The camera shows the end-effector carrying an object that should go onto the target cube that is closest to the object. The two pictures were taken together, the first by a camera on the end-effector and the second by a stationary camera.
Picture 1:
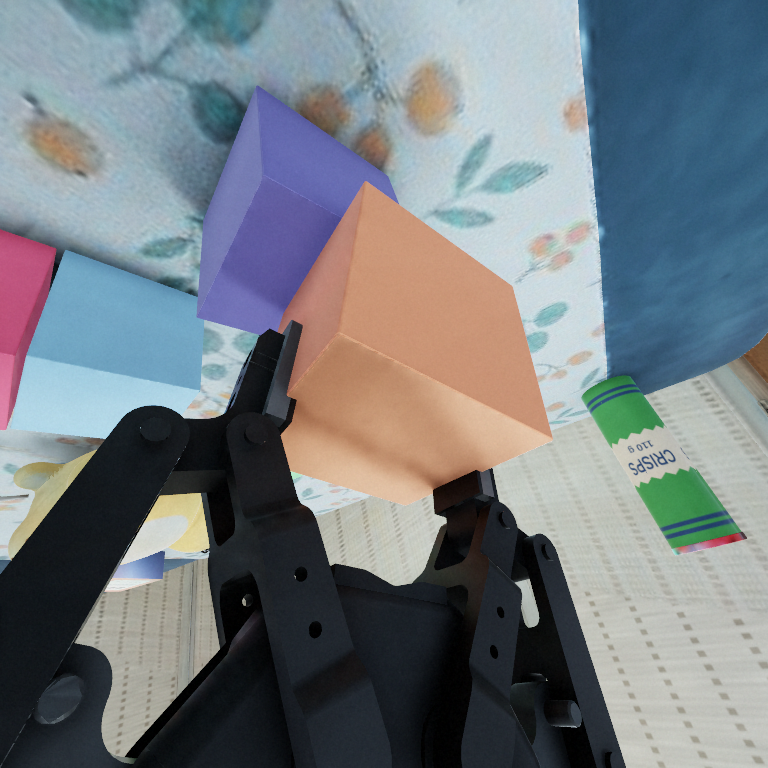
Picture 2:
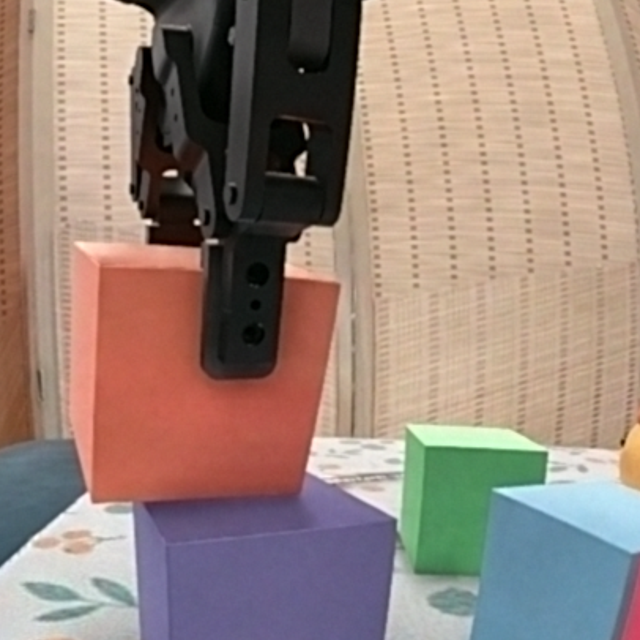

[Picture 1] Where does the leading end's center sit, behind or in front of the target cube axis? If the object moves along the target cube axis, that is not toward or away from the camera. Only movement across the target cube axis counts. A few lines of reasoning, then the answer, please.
Picture 1: leading end at (391, 300), target cube at (309, 290)
Picture 2: leading end at (174, 451), target cube at (250, 498)
Let g be the gap along the axis, d the offset away from picture 1's camera, and s the offset to the right in picture 1
s ≈ 33.0 mm
In picture 1 it looks 7.6 mm out along the axis: 0.68 g + 0.72 d - 0.11 s = 7.6
In picture 2 it looks 17.0 mm out along the axis: 0.96 g + 0.24 d + 0.12 s = 17.0
Solving: g = 12.7 mm, d = 3.6 mm
=> Behind
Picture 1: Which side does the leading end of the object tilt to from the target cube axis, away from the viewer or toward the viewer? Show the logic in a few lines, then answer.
If it were straight, the object would be seen about 47° from end-on
It's seen about 39° from end-on
Its back end leans 47 - 39 = 8° toward the viewer, so its leading end points away from the viewer
=> Away
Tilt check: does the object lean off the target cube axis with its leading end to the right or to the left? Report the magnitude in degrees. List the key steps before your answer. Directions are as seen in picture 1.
Leading end at (391, 300)
50 mm back along its center line: (386, 395)
If it were straight, that would be at (422, 401)
The difference has a component of 35.1 px to the left
At about 2.87 px/mm, that's 35.1 / 2.87 = 12.2 mm
Its back end leans asin(12.2 / 50) = 14° that way, so its leading end points to the right
=> Right, 14°
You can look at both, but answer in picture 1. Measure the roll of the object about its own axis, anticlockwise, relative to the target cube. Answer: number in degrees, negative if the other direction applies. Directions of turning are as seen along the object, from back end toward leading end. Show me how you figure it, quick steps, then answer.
Across its leading end, its midline runs from (317, 257) to (453, 336)
Matched to the target cube, that would run from (320, 253) to (449, 338)
So it's rolled about 4° anticlockwise
=> 4
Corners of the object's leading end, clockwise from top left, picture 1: (365, 179), (513, 286), (407, 374), (283, 313)
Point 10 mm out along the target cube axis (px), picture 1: (312, 307)
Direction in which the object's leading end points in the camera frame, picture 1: [0.05, -0.79, 0.61]
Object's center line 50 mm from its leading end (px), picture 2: (187, 315)
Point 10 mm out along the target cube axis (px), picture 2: (250, 468)
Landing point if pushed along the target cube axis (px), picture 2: (175, 484)
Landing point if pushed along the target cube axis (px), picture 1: (385, 280)
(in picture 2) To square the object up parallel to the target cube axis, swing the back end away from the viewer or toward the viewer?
Away
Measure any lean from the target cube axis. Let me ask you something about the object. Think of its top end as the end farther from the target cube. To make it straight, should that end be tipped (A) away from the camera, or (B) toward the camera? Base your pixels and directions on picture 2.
A
